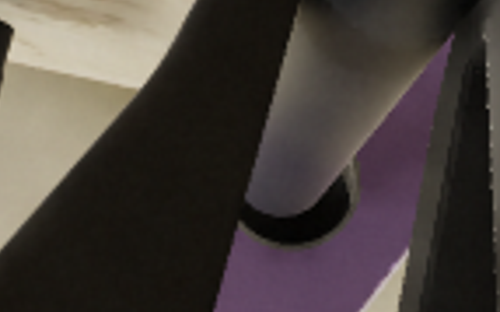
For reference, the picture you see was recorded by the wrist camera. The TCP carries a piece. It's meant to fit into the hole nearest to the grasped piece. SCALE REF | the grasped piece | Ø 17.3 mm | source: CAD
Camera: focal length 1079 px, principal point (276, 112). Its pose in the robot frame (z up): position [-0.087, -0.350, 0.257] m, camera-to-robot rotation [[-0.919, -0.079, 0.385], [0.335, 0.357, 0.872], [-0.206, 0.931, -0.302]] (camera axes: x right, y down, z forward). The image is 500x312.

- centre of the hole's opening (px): (291, 180)
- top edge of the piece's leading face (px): (281, 119)
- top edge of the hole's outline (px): (291, 119)
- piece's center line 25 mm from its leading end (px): (299, 133)
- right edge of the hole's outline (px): (355, 180)
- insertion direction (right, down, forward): [0.01, 0.31, 0.95]
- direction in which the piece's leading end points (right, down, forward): [-0.11, 0.26, 0.96]
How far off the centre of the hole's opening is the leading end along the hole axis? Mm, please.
Unclear from nearly end-on: about 0 to 10 mm. A side view would settle it.
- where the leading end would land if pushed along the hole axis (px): (281, 176)
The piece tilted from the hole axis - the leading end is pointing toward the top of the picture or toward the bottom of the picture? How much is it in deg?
3° up
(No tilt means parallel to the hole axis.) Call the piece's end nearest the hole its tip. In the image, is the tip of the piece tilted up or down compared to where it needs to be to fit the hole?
up
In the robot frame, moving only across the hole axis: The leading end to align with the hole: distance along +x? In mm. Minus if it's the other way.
-2
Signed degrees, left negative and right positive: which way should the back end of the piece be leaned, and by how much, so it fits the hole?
-7°
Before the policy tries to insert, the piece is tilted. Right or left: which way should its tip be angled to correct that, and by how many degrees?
Right, 7 degrees
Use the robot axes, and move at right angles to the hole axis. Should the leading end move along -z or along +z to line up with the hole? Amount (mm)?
0 mm
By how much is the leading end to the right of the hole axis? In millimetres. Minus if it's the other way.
-2
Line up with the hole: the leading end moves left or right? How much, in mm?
2 mm right
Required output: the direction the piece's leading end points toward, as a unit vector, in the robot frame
[0.45, 0.89, -0.03]
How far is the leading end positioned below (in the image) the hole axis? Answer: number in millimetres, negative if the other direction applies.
-1
